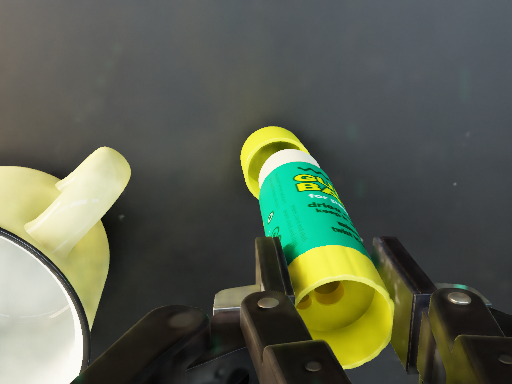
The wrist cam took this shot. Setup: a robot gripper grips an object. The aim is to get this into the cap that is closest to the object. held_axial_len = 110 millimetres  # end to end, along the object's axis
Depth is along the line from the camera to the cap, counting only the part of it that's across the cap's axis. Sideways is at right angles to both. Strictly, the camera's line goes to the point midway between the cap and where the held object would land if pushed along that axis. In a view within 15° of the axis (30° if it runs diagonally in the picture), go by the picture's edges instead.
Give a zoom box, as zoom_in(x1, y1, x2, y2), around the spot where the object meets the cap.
zoom_in(200, 100, 400, 300)
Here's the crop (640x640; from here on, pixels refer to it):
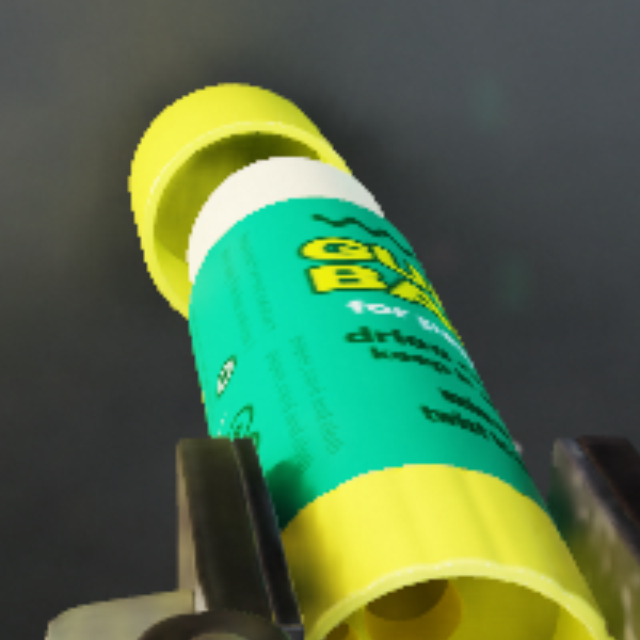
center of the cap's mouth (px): (254, 231)
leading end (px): (284, 242)
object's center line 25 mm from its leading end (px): (309, 313)
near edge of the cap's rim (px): (208, 143)
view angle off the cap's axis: 17°
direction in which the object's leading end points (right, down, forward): [-0.07, -0.38, 0.92]
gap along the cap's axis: 2.0 mm
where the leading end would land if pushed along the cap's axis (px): (282, 238)
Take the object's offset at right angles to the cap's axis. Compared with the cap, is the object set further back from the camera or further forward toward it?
Further back
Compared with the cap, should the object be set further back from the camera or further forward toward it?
Further forward
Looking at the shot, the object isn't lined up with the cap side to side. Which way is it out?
Right
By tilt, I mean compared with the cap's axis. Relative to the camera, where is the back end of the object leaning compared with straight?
Away from the camera
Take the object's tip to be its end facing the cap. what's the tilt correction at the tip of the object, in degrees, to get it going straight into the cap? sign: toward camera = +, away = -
-4°
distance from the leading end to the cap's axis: 4.1 mm
